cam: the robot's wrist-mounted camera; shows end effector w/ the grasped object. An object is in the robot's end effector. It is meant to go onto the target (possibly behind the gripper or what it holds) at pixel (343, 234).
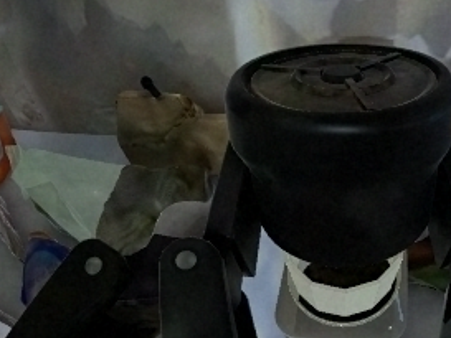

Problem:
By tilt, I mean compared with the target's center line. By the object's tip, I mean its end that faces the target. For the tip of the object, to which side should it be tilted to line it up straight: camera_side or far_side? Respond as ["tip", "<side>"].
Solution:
["tip", "far_side"]

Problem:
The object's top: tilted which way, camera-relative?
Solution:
Away from the camera.

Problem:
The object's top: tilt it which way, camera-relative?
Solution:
Toward the camera.
